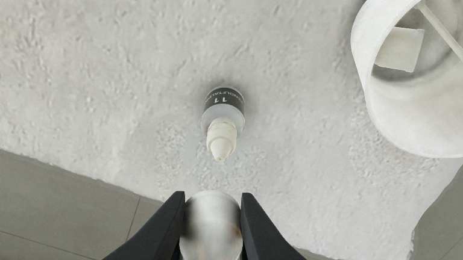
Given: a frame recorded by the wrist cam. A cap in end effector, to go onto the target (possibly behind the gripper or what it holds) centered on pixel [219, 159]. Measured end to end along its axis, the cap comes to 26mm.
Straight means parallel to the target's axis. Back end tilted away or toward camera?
toward

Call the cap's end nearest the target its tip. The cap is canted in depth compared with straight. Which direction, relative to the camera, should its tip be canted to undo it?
Toward the camera

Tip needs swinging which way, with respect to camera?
Toward the camera.

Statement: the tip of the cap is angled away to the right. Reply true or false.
false

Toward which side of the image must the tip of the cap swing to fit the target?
Right

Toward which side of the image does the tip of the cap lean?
Left

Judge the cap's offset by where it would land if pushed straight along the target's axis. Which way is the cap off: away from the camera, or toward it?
toward

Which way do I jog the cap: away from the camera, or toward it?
away

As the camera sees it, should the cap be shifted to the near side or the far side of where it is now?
the far side
